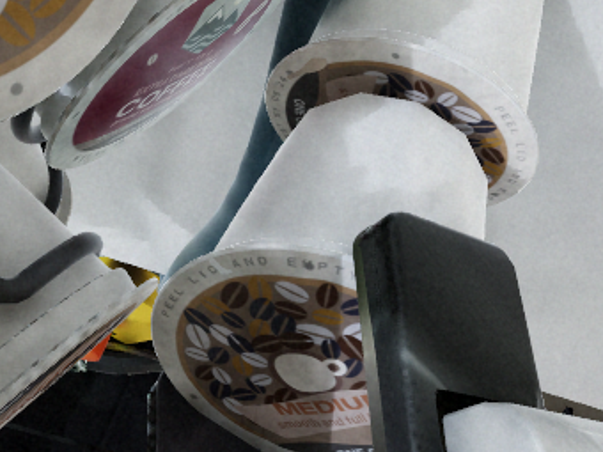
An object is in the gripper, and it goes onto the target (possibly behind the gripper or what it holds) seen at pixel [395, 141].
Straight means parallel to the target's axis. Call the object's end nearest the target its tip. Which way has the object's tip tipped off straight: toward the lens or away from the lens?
Away from the lens, by 19°.
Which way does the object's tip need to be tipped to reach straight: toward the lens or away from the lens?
Toward the lens, by 19°.
